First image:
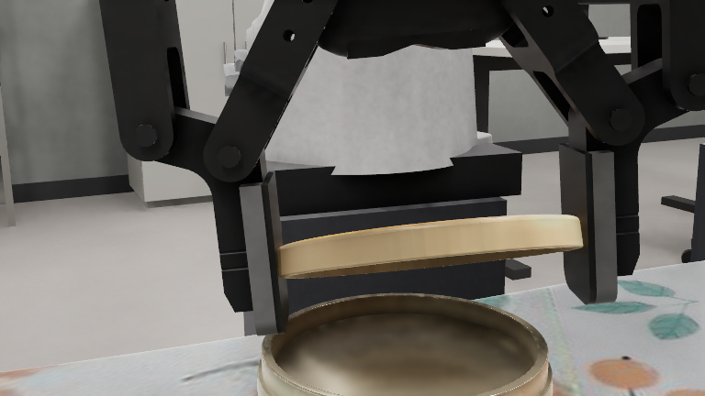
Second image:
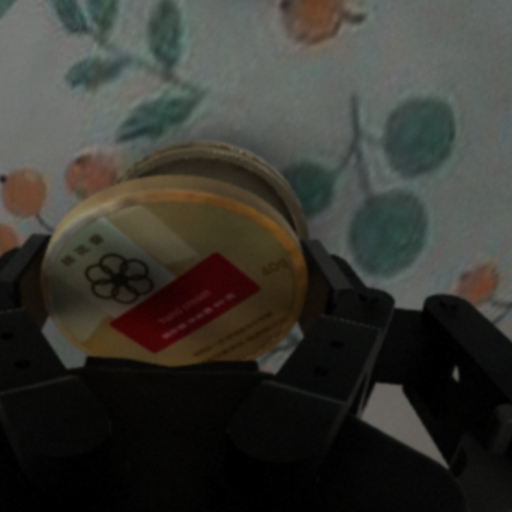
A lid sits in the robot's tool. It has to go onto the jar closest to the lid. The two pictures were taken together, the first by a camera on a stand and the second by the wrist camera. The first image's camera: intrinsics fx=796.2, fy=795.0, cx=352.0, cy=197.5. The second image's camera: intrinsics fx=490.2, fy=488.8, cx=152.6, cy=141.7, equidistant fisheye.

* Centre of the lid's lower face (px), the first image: (428, 263)
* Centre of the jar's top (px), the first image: (403, 339)
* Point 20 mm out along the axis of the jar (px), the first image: (403, 264)
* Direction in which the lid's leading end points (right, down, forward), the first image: [0.10, 0.99, -0.12]
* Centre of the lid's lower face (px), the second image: (174, 285)
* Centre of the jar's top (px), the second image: (199, 259)
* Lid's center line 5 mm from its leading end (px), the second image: (174, 297)
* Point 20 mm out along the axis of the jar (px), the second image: (196, 284)
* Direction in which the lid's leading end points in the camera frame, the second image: [0.05, -0.46, 0.89]
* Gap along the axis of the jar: 19.8 mm
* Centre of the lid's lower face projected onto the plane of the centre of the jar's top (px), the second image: (179, 260)
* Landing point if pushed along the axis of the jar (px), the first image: (428, 338)

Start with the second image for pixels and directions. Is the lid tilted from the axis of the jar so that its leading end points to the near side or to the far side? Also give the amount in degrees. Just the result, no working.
19 deg to the near side

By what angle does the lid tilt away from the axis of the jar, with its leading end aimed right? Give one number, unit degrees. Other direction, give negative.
-6

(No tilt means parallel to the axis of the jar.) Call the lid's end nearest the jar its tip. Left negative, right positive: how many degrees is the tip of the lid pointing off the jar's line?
-6°

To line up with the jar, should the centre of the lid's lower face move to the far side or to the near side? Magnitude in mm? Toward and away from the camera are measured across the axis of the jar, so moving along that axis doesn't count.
1.3 mm to the near side

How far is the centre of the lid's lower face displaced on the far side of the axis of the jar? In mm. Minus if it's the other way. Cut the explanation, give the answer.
1.3

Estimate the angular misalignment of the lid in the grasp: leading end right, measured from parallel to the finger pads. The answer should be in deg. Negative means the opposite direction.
0
